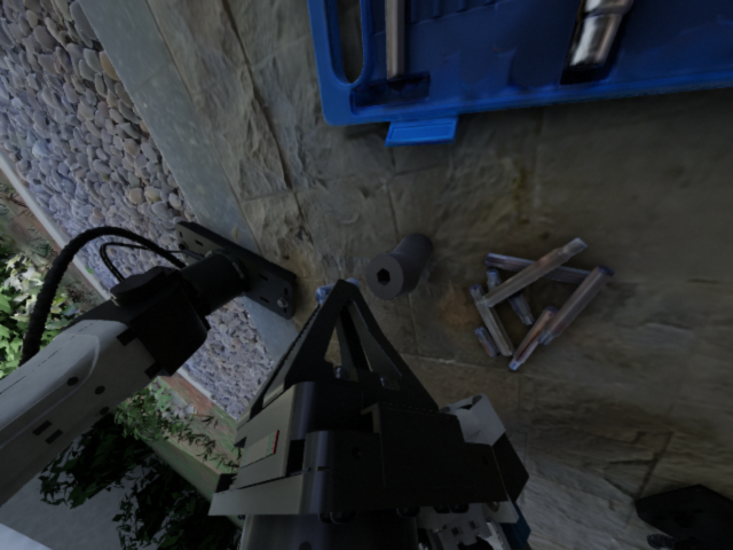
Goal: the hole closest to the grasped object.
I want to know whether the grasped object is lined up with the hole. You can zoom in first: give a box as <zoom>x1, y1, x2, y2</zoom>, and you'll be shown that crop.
<zoom>280, 210, 400, 330</zoom>
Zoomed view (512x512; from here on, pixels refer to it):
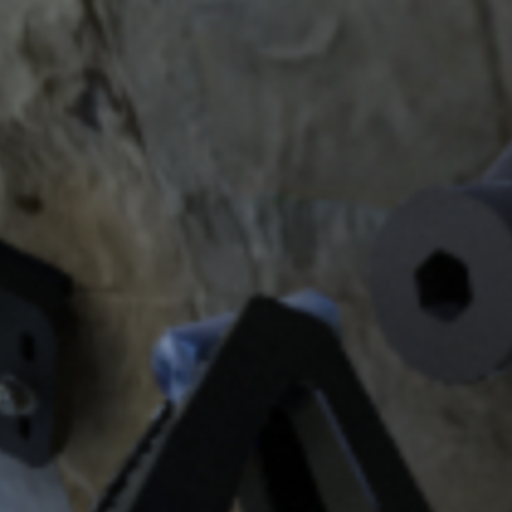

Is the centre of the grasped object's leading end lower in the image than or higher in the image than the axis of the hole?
lower

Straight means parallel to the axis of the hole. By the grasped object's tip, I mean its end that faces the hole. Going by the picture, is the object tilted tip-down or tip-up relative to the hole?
tip-up

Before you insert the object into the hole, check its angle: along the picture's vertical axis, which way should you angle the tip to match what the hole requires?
Down

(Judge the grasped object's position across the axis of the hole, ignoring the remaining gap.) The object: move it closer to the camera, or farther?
Closer

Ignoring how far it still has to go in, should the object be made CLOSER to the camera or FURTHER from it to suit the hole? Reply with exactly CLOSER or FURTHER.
CLOSER

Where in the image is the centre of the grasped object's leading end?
(320, 323)

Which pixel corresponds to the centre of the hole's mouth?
(442, 286)

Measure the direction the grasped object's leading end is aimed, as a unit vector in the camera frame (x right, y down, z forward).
[0.63, -0.18, 0.76]

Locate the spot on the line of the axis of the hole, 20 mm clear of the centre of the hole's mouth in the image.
(362, 302)

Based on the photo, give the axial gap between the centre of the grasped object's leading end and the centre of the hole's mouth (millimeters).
19

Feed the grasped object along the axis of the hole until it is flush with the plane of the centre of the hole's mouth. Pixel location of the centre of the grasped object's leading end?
(398, 307)

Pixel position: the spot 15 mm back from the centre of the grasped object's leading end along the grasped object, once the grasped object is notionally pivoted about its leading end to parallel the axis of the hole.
(249, 338)

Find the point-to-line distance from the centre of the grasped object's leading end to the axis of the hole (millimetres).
10
